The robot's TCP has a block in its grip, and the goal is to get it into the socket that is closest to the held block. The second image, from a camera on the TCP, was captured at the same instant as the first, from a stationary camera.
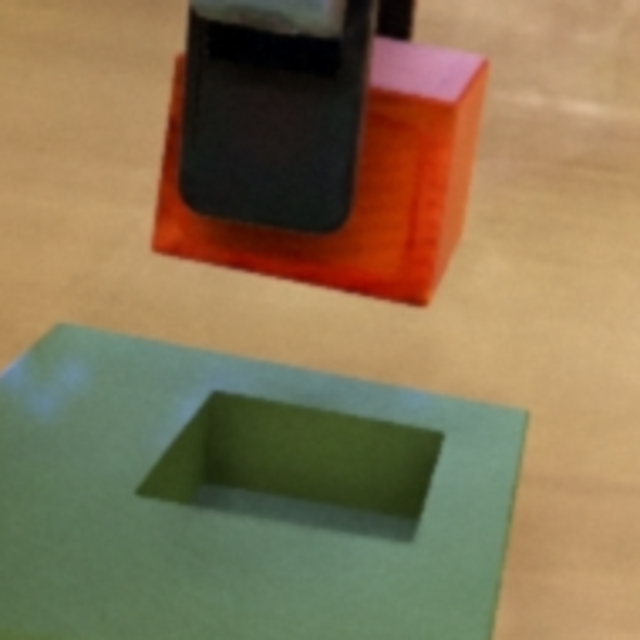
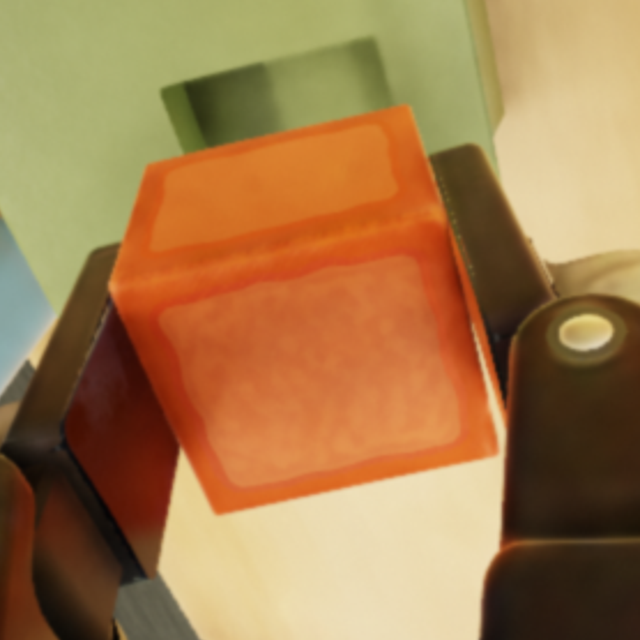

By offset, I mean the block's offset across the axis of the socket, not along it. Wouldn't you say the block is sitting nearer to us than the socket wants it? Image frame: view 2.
Yes
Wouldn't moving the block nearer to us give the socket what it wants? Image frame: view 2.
No
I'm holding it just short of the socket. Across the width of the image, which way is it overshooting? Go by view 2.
To the right.
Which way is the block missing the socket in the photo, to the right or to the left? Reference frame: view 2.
It's missing it to the right.
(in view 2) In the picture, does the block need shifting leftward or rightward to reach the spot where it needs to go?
It needs shifting leftward.
